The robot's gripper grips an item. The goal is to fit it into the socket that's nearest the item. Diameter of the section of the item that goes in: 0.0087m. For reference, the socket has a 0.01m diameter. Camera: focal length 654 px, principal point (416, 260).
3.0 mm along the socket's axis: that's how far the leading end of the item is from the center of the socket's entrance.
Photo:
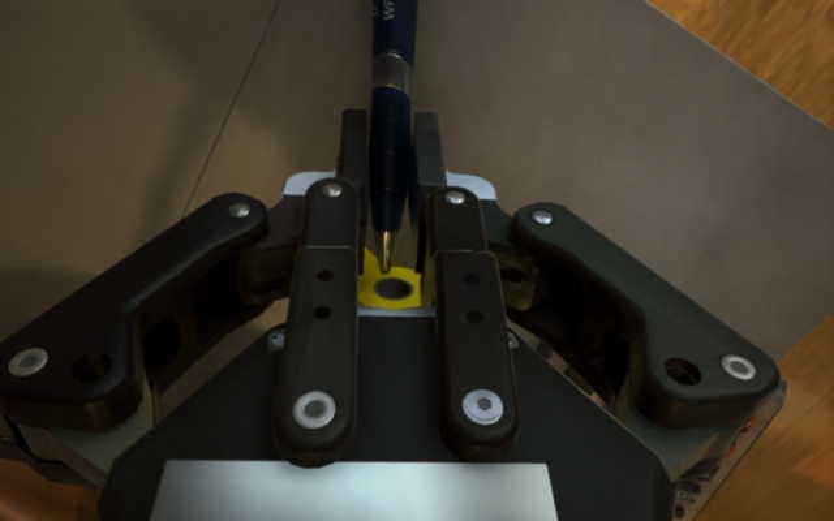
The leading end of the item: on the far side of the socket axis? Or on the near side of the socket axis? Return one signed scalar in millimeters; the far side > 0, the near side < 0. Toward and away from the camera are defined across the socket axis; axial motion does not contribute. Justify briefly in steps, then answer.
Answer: Leading end at (384, 272), socket at (393, 288)
Gap along the axis ≈ 3.0 mm
Pushed straight in, it lands at (384, 280)
Its miss has a component of 7.3 px to the far side
Scale that way ≈ 1.92 px/mm
Offset = 7.3 / 1.92 = 3.8 mm
Answer: 3.8
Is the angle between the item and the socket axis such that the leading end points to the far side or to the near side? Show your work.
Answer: Leading end at (384, 272)
50 mm back along its center line: (391, 101)
If it were straight, that would be at (393, 105)
The difference has a component of 3.7 px to the far side
At about 1.27 px/mm, that's 3.7 / 1.27 = 2.9 mm
Its rear end leans asin(2.9 / 50) = 3° that way, so its leading end points to the near side
Answer: Near side
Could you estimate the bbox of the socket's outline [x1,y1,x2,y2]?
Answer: [376, 279, 410, 298]
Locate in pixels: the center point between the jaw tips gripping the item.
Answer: (389, 145)
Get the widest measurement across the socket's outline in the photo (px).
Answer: 34 px
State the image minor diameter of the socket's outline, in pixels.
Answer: 19 px
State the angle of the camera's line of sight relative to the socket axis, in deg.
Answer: 56 deg
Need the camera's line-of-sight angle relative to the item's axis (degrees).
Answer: 61 deg
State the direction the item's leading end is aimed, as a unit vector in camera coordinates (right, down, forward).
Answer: [-0.06, 0.88, 0.47]
